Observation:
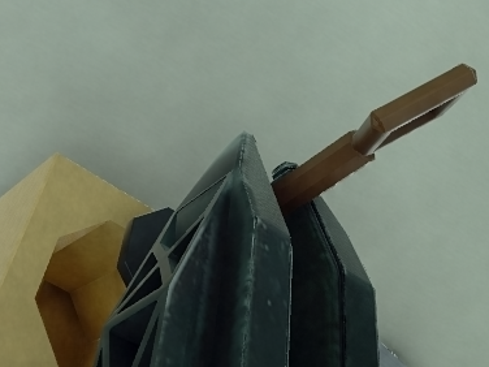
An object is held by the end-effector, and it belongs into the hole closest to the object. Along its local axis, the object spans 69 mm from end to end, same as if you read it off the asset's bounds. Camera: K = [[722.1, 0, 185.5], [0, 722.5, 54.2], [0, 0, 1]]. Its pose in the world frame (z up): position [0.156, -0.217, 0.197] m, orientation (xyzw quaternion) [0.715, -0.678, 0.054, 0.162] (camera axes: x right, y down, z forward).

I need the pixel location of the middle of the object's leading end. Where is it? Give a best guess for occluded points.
(171,274)

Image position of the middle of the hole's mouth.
(113,302)

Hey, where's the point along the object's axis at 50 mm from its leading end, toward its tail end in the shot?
(368,141)

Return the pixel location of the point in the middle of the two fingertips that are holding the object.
(279,158)

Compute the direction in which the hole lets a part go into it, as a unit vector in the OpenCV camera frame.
[-0.57, 0.46, 0.68]

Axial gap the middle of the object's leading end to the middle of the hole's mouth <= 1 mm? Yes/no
No

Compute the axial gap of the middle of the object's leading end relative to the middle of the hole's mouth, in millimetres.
8 mm

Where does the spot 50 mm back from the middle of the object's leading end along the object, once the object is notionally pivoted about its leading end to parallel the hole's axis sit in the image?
(365,187)

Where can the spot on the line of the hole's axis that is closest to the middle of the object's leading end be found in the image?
(134,293)

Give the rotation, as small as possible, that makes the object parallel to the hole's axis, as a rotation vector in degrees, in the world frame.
[-6, -9, 1]

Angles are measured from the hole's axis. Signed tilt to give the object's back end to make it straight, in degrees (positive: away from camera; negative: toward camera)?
-8°

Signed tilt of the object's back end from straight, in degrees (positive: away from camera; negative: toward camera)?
+8°

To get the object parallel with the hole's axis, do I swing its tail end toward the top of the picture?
No

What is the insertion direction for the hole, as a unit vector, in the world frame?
[-0.59, 0.33, -0.74]

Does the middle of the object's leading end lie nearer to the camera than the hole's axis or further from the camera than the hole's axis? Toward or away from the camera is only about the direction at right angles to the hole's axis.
Further

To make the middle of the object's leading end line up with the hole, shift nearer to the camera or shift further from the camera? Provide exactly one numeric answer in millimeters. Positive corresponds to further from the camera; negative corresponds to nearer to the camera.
-9

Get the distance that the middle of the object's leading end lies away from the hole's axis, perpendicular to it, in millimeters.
9 mm
